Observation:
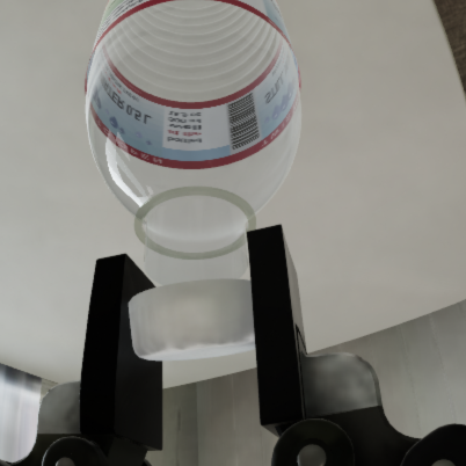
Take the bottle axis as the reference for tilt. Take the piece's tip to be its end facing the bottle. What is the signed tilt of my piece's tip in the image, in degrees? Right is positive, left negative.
-4.6°
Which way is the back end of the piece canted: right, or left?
It's canted right.
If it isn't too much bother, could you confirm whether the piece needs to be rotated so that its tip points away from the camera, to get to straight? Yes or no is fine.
Yes
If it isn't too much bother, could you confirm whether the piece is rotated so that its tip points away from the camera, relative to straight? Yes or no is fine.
No
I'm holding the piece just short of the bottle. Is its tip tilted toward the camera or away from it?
Toward the camera.
